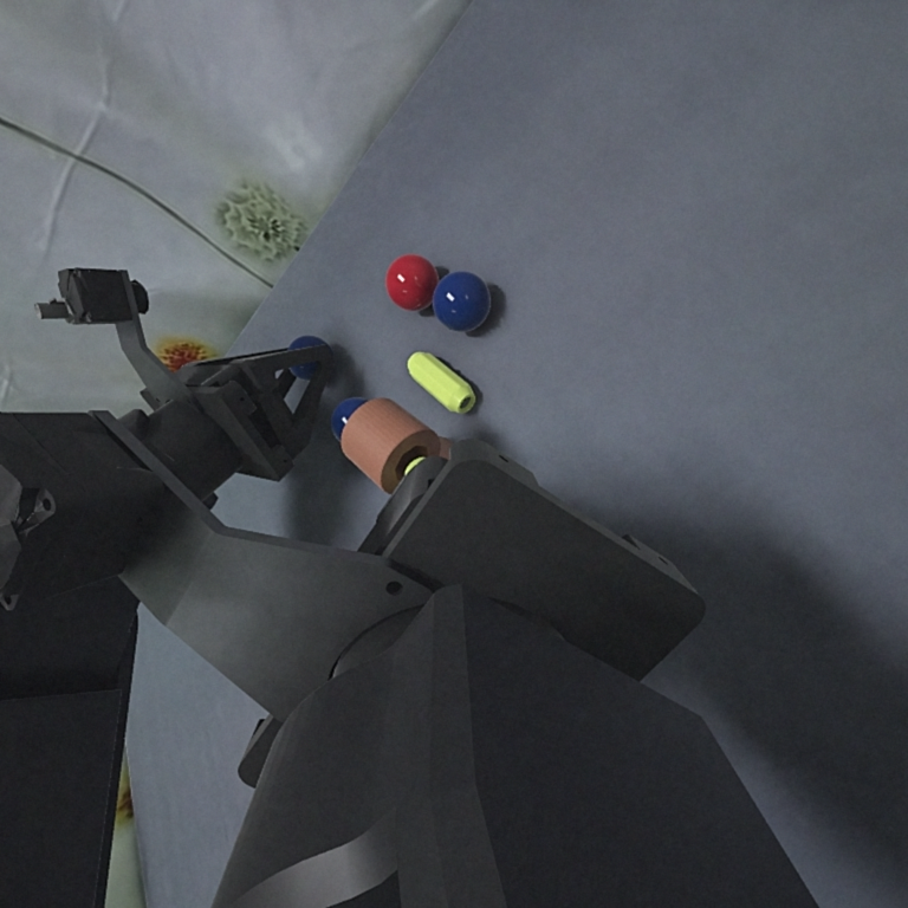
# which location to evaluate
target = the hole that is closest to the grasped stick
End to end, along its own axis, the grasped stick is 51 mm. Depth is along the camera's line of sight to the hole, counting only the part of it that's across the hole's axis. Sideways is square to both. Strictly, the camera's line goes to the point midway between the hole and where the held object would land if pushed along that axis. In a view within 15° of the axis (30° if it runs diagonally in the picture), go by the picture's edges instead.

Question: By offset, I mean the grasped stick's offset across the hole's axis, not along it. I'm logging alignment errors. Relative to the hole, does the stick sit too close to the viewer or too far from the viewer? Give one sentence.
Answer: It sits too close to the viewer.
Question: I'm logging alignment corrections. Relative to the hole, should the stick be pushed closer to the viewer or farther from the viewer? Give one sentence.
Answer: It should be pushed farther from the viewer.
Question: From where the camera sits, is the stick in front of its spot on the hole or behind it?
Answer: in front
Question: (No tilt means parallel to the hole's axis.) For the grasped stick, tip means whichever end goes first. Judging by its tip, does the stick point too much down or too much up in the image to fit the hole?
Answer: up
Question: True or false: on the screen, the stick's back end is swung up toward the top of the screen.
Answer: False
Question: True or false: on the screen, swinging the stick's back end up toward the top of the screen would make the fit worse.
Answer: False
